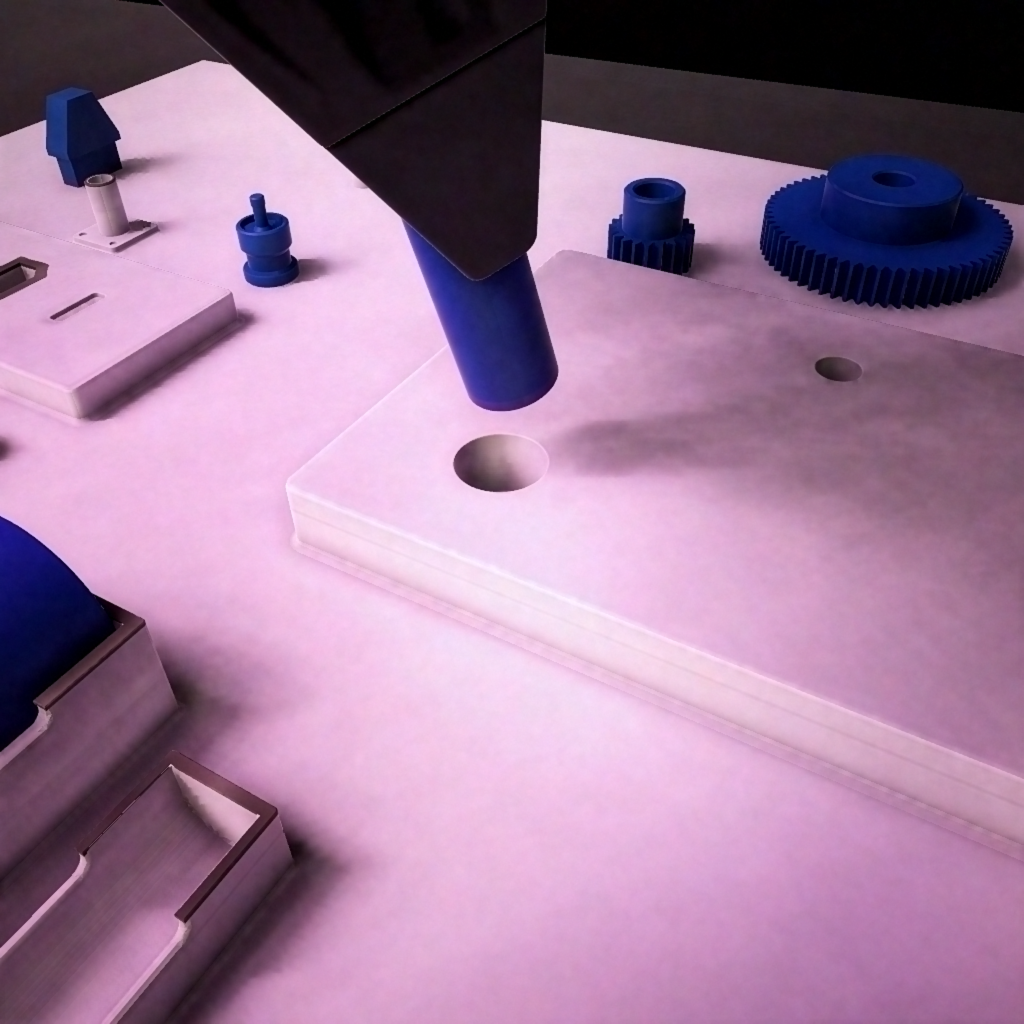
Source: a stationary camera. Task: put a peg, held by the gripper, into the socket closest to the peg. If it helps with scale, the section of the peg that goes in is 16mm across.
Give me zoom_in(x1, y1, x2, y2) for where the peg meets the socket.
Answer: zoom_in(320, 180, 690, 550)
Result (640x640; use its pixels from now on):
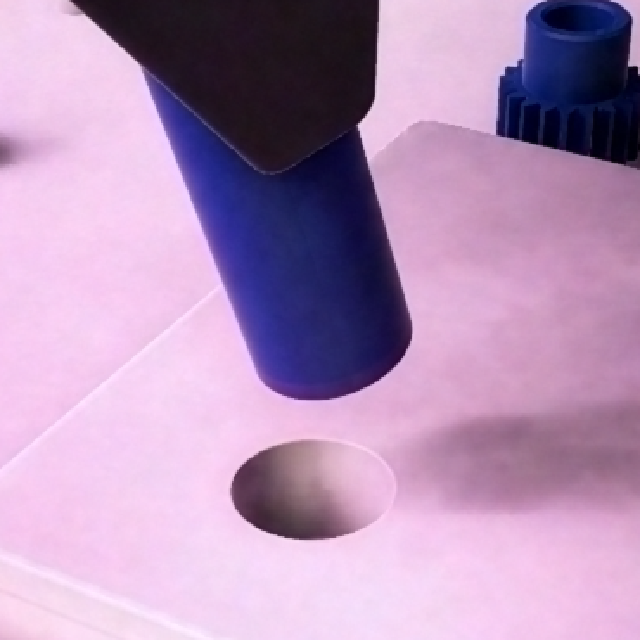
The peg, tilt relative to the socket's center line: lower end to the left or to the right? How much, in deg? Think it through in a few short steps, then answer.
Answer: Lower end at (333, 346)
20 mm back along its center line: (279, 180)
If it were straight, that would be at (328, 157)
The difference has a component of 49.5 px to the left
At about 11.2 px/mm, that's 49.5 / 11.2 = 4.4 mm
Its top leans asin(4.4 / 20) = 13° that way, so its lower end points to the right
Answer: Right, 13 deg
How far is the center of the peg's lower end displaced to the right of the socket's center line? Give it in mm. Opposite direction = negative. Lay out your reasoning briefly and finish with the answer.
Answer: Lower end at (333, 346), socket at (312, 486)
Gap along the axis ≈ 16.1 mm
Pushed straight in, it lands at (336, 477)
Its miss has a component of 24.0 px to the right
Scale that way ≈ 9.65 px/mm
Offset = 24.0 / 9.65 = 2.5 mm
Answer: +2.5
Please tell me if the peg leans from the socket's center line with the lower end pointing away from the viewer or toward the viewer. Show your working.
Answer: If it were straight, the peg would be seen about 57° from end-on
It's seen about 50° from end-on
Its top leans 57 - 50 = 7° toward the viewer, so its lower end points away from the viewer
Answer: Away
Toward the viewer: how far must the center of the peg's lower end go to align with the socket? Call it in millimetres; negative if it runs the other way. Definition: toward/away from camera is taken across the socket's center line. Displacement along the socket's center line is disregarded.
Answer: +1.4
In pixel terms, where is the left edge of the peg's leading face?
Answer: (254, 362)
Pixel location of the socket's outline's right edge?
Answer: (394, 484)
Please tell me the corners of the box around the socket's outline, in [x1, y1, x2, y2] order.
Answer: [232, 438, 394, 538]
